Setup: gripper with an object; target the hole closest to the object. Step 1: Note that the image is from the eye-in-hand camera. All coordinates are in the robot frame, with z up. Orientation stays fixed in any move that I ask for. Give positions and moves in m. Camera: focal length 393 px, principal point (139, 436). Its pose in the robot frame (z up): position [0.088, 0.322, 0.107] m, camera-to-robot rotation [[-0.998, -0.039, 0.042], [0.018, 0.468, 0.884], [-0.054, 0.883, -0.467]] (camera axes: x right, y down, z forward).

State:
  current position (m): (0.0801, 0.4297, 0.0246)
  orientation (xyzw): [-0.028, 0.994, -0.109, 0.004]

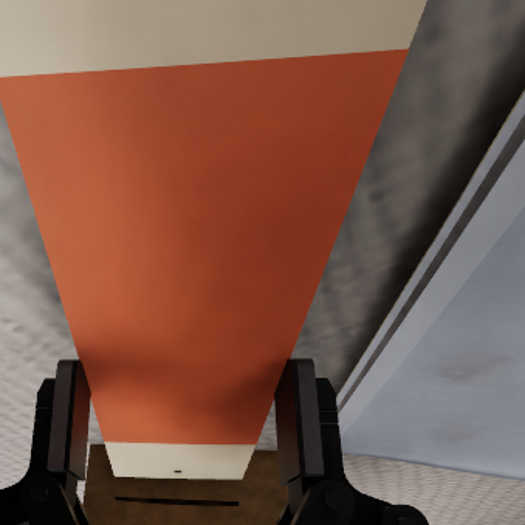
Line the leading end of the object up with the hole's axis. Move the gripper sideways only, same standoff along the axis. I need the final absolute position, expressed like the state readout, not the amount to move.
(0.0798, 0.4297, 0.0322)

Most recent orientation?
[-0.028, 0.994, -0.109, 0.004]
